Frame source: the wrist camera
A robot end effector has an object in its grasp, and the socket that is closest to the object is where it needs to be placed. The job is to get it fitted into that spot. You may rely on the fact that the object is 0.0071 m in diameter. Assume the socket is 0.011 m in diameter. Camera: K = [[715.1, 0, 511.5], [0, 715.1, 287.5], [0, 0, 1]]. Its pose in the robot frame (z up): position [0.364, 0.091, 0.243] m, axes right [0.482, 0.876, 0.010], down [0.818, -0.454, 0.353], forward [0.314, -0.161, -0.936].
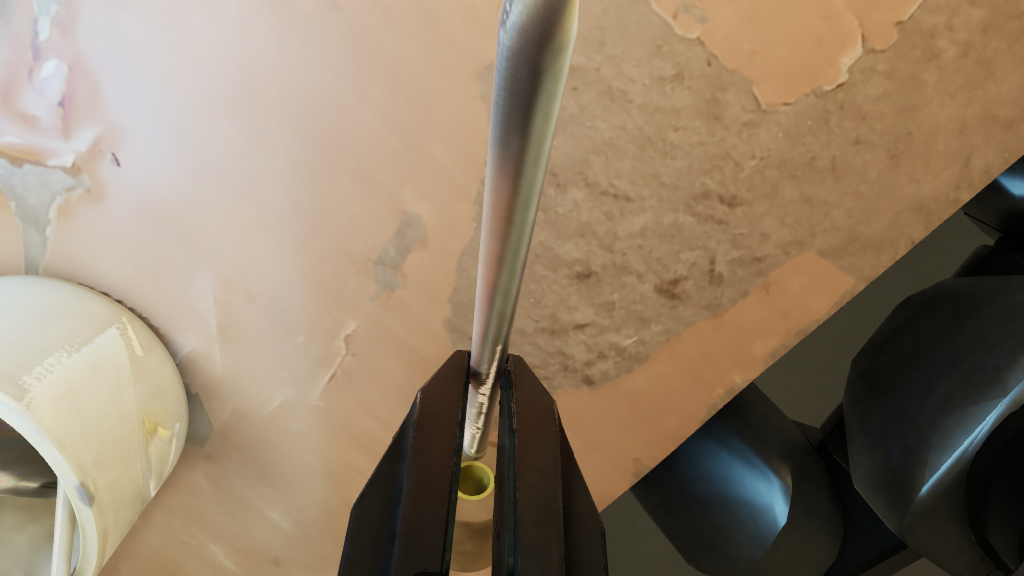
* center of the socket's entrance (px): [472, 480]
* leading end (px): [474, 448]
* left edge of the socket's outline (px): [453, 478]
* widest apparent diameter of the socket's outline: 37 px
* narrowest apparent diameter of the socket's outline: 31 px
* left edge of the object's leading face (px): [462, 447]
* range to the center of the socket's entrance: 22.5 cm
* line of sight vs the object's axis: 13°
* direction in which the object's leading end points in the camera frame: [-0.08, 0.43, 0.90]
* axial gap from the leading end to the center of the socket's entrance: 13.7 mm
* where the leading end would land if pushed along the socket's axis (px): [472, 475]
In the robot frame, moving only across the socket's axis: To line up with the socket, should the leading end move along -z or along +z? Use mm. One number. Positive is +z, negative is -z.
1.4
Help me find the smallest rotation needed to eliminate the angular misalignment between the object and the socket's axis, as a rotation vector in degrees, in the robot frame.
[-13, -19, 0]
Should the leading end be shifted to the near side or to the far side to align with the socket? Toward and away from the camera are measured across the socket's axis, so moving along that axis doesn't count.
near side
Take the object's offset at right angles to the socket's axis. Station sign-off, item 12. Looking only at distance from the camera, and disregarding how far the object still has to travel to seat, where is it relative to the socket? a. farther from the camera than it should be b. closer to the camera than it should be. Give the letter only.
a
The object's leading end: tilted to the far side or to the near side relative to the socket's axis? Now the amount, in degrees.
far side, 24°
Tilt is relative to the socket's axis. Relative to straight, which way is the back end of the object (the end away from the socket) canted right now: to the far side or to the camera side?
Camera side
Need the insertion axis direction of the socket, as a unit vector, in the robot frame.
[0.77, -0.53, -0.35]
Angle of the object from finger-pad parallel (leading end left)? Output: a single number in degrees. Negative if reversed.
-1
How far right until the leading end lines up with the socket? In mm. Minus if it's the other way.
0.2
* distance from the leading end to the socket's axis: 1.5 mm
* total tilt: 24°
